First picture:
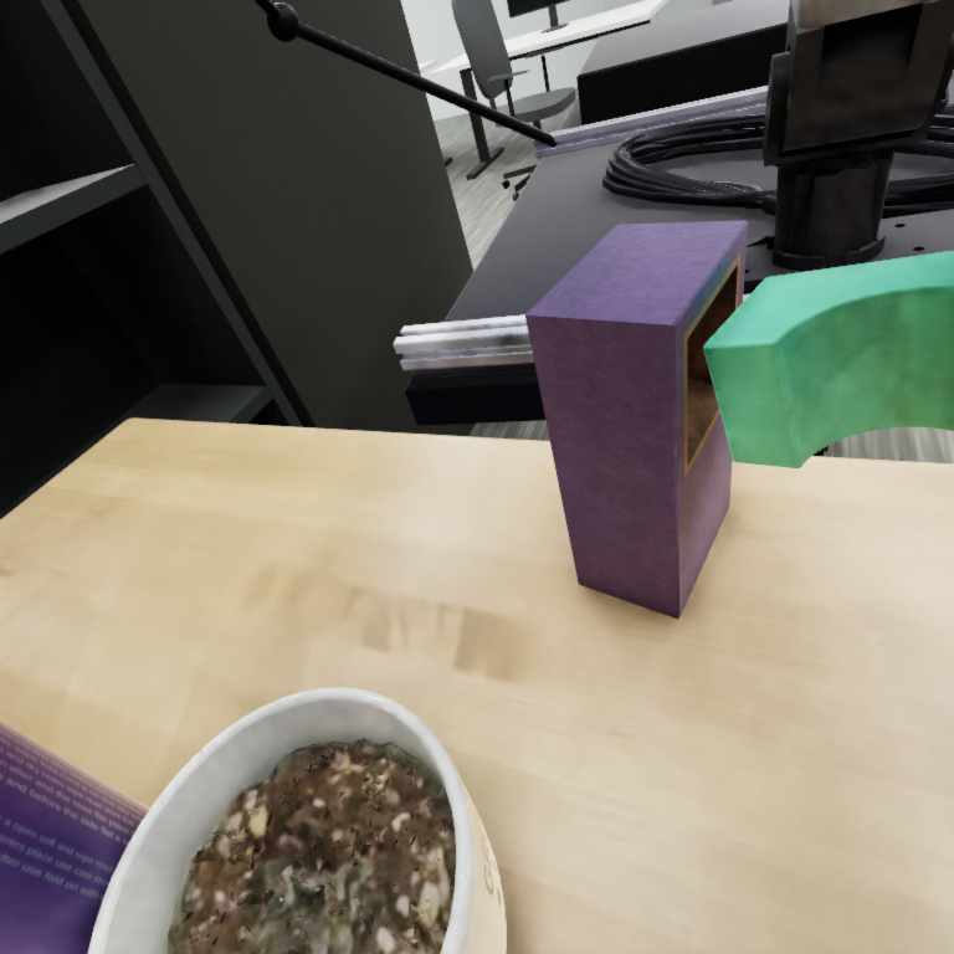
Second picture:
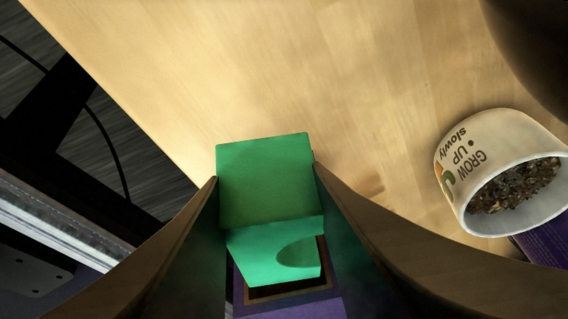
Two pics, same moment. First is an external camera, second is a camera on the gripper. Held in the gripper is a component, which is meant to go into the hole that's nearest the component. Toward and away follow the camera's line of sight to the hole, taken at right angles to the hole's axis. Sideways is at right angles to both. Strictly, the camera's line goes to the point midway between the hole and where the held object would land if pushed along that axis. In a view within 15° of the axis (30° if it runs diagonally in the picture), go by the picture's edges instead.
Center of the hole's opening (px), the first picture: (712, 366)
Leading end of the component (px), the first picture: (748, 370)
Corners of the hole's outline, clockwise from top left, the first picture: (737, 263), (730, 386), (687, 467), (687, 339)
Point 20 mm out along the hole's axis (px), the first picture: (791, 374)
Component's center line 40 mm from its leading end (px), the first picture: (930, 366)
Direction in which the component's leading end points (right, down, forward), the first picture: [-0.63, -0.12, 0.77]
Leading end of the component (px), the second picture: (280, 248)
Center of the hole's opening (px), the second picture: (283, 257)
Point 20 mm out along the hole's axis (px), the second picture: (274, 237)
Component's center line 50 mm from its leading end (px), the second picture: (272, 207)
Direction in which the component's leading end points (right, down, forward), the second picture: [0.06, 0.56, 0.82]
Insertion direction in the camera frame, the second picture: [0.24, 0.72, 0.66]
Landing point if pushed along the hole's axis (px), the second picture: (284, 257)
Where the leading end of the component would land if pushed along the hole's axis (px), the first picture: (712, 366)
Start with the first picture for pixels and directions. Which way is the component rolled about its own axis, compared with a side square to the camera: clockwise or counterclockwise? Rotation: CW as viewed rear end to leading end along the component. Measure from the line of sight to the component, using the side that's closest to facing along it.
Counterclockwise
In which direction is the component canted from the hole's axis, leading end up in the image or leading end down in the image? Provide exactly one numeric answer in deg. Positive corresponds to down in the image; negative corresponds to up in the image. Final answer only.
6.9
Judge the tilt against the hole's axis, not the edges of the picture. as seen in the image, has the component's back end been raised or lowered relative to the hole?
it's been raised.
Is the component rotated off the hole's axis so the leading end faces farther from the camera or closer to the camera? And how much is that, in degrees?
Farther, 15.4°
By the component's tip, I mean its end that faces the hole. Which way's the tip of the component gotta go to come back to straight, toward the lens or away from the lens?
Toward
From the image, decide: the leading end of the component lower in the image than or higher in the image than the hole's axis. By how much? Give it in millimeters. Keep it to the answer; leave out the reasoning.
0 mm
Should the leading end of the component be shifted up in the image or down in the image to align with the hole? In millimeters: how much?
0 mm
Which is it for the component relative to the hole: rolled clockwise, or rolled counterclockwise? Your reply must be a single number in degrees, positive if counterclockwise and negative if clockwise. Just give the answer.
0.6
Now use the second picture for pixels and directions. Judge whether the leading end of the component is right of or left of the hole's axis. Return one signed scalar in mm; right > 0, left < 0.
0
